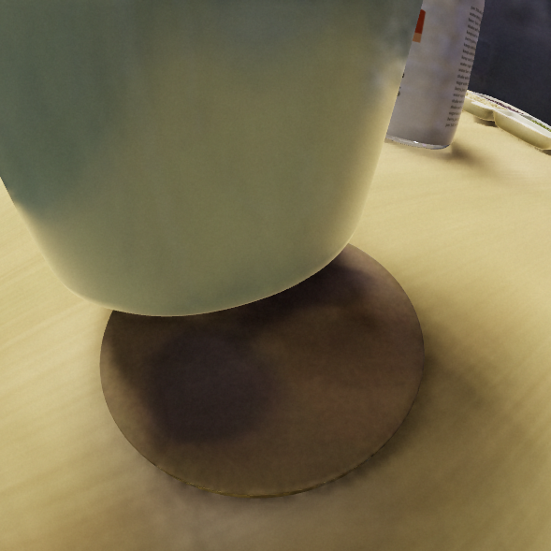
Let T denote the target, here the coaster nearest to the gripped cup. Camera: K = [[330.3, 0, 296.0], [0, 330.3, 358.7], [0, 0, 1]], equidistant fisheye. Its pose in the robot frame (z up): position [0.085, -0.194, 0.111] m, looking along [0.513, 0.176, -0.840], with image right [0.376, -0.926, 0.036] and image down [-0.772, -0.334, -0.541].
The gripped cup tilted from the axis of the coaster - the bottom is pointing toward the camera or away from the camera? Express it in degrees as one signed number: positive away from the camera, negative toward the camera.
+4
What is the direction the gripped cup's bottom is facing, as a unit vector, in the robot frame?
[0.03, 0.07, -1.00]
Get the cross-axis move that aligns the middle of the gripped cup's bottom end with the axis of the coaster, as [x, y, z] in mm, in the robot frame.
[-11.6, -21.0, 0.0]
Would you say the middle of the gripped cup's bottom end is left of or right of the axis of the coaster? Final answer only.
Left
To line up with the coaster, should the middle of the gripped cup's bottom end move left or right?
Right
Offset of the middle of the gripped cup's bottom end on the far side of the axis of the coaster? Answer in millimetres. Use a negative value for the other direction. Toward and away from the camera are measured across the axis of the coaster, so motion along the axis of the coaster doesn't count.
+21.7
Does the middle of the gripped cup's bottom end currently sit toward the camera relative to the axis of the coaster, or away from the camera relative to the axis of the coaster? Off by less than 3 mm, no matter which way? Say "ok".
Away
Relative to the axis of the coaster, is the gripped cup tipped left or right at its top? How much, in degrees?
Right, 2 degrees
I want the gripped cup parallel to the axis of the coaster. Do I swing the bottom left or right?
Right
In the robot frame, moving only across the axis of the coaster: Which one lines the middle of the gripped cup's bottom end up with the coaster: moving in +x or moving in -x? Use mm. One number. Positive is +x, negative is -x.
-11.6
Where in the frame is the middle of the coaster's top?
(258, 319)
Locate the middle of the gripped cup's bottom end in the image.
(199, 195)
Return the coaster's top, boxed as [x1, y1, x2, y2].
[98, 223, 425, 496]
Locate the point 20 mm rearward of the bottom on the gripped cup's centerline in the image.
(191, 121)
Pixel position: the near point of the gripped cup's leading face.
(206, 317)
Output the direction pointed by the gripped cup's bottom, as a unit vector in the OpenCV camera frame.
[-0.09, 0.49, 0.87]
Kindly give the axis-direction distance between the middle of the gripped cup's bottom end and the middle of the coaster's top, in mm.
26.5 mm
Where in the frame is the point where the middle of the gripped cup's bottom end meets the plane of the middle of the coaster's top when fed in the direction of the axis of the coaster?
(213, 271)
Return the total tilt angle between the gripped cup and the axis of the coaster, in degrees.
4 degrees
